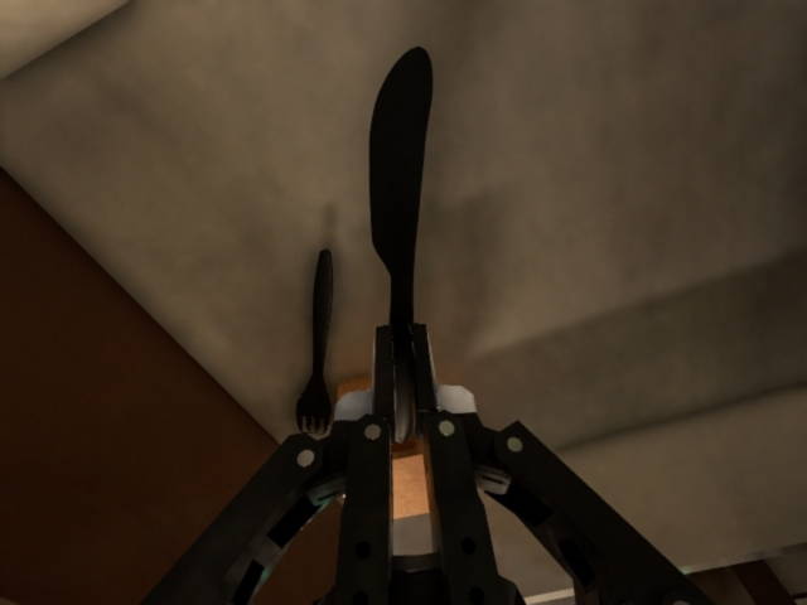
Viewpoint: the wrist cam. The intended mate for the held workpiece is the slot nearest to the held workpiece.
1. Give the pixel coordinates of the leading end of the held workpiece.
(400, 441)

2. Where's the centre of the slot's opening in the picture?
(401, 446)

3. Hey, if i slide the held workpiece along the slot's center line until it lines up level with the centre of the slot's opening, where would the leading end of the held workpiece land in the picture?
(402, 445)

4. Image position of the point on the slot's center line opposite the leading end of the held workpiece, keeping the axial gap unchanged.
(399, 442)

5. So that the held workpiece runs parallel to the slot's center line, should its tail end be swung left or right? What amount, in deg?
12° left

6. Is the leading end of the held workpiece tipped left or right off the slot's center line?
Left
